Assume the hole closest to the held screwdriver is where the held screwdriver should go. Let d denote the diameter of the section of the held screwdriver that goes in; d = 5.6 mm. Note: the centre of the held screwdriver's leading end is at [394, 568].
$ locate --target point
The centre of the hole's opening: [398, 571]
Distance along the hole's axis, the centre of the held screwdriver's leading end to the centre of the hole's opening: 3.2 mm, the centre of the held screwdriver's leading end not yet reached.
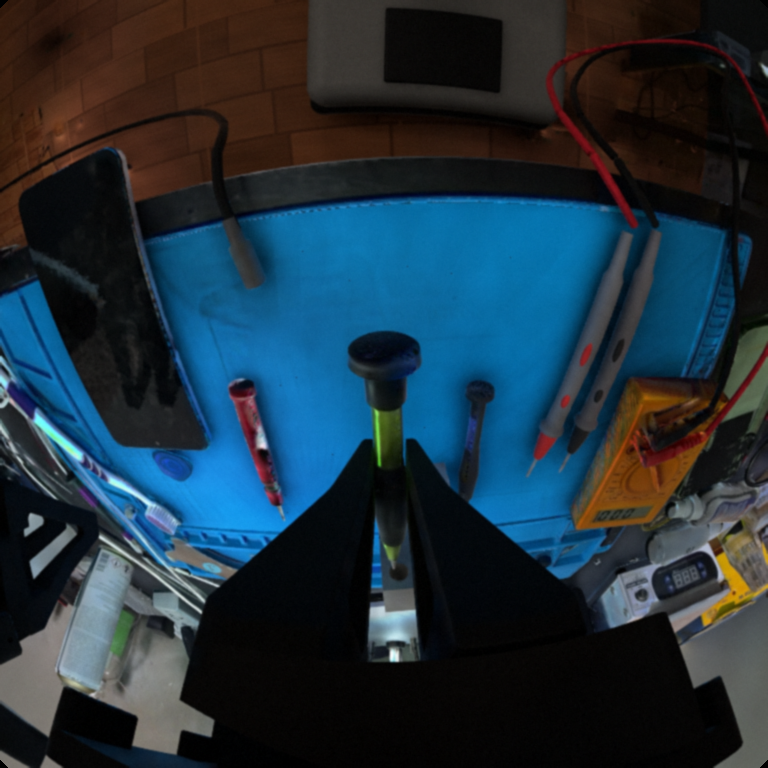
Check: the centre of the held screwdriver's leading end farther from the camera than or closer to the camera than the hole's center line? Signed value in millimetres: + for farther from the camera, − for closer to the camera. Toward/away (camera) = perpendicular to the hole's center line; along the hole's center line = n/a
0.5

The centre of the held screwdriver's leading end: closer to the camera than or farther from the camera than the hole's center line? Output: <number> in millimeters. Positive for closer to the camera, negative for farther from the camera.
-0.5

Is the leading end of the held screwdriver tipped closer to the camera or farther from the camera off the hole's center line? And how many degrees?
1° closer

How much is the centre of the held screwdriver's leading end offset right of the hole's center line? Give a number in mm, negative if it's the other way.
-2.1

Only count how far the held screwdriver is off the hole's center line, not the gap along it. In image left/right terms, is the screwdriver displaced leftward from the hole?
Yes
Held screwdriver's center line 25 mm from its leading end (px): [392, 540]
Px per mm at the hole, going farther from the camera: 1.9
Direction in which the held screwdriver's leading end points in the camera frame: [0.04, 0.82, 0.57]
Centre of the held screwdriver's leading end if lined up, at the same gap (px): [398, 568]
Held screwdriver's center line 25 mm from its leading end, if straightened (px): [392, 541]
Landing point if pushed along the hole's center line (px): [394, 571]
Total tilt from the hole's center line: 1°
